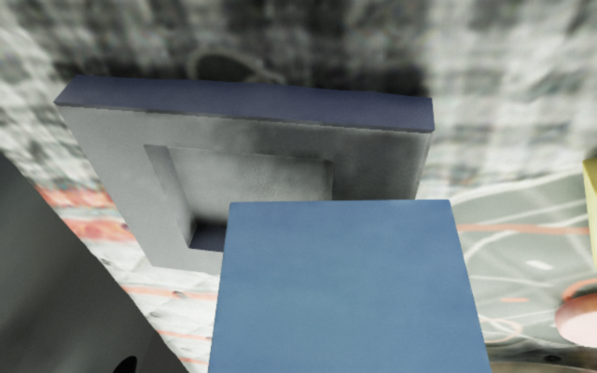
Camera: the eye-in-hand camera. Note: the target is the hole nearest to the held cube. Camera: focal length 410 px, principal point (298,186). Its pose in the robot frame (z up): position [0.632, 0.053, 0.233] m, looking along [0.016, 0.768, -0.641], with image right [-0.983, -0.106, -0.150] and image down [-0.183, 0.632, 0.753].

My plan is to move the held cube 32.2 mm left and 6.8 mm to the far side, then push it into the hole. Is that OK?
Not yet. Tilt the held cube's rear end 8° left and 3° to the near side, pivoting on its leading end. Then make that move, and push it straight in.

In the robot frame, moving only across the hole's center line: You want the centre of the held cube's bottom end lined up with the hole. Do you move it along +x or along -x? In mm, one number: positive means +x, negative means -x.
32.3

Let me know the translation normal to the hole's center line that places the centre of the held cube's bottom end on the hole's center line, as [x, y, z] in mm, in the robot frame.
[32.3, 6.1, 0.0]

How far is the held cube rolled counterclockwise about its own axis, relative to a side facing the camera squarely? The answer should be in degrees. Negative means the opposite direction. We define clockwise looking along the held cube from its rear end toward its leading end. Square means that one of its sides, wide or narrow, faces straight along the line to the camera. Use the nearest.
-3

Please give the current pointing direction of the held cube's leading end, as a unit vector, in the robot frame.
[0.15, -0.06, -0.99]

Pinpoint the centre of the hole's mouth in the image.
(247,212)

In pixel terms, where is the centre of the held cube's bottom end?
(335,251)

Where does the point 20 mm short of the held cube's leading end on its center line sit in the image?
(337,310)

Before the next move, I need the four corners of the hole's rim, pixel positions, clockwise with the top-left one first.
(142,144), (333,160), (328,264), (188,248)

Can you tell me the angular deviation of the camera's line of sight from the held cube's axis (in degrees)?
63

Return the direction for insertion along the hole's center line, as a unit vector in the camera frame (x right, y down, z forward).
[0.15, -0.75, 0.64]

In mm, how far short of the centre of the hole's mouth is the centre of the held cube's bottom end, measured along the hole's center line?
13.1 mm

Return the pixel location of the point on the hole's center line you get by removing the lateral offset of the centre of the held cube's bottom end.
(239,242)

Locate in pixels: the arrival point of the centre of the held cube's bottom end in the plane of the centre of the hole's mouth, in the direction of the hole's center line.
(338,219)
